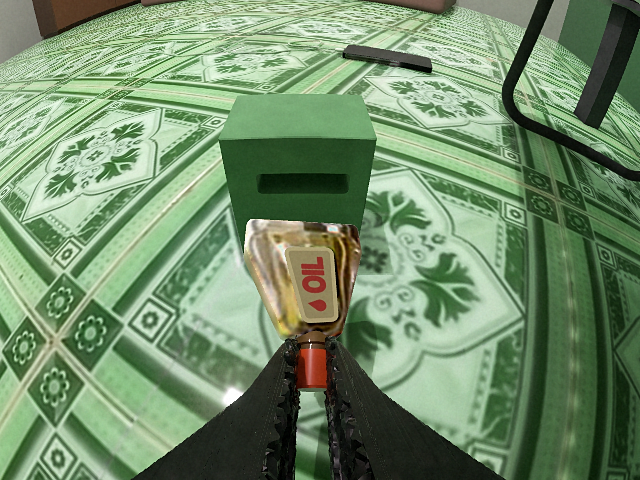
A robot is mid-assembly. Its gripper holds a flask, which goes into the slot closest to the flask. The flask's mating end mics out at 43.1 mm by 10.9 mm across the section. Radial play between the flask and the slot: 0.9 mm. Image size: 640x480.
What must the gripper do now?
Tilt the flask's back end 4.7° to the left and 6.8° toward the viewer, pivoting on its leading end. Turn it 11.3° anticlockwise, as seen from its back end. Shift the flask 8 mm away from the viewer. Then guide it straight in.
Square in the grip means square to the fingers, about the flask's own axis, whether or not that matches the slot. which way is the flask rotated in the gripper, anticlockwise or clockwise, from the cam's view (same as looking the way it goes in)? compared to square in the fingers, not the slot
clockwise
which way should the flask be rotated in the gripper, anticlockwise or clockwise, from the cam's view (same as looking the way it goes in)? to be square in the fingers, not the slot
anticlockwise
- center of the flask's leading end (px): [302, 227]
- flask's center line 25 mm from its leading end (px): [307, 287]
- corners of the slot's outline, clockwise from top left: [255, 173], [350, 173], [348, 193], [258, 193]
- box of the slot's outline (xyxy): [255, 173, 350, 193]
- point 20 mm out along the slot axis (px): [302, 212]
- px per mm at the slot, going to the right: 2.1
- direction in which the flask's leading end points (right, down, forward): [-0.11, -0.83, 0.55]
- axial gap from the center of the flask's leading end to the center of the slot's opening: 36 mm
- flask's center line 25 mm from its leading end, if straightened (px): [301, 283]
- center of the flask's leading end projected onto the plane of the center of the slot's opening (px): [302, 170]
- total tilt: 8.2°
